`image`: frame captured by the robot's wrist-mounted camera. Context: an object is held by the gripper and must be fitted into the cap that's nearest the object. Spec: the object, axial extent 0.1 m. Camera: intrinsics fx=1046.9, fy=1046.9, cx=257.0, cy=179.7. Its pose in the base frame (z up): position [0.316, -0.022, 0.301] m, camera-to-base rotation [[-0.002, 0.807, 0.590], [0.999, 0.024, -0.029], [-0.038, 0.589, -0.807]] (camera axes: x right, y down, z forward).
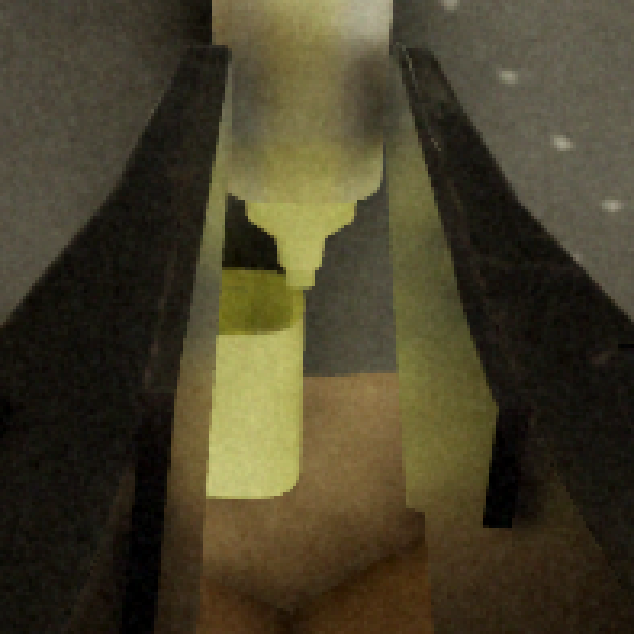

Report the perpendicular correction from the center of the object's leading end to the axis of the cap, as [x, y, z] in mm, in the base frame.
[0.2, -11.2, 1.8]
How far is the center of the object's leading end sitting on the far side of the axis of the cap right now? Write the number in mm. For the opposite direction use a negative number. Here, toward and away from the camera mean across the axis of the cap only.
+1
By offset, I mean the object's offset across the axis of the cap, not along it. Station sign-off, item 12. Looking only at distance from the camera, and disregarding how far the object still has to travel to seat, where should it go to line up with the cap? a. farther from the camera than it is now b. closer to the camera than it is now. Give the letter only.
b
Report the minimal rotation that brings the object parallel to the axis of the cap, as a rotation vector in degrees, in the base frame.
[0, -1, 0]
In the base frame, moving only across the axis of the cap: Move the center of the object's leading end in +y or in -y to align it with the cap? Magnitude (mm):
-y, 11 mm
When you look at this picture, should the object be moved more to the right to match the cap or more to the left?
left
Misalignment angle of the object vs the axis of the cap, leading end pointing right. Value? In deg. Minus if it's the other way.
0
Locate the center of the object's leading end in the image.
[299, 285]
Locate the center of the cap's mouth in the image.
[230, 300]
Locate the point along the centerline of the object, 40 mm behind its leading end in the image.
[301, 72]
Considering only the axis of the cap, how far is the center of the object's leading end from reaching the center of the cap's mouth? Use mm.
2 mm
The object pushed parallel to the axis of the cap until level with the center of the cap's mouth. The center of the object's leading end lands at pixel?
[299, 293]
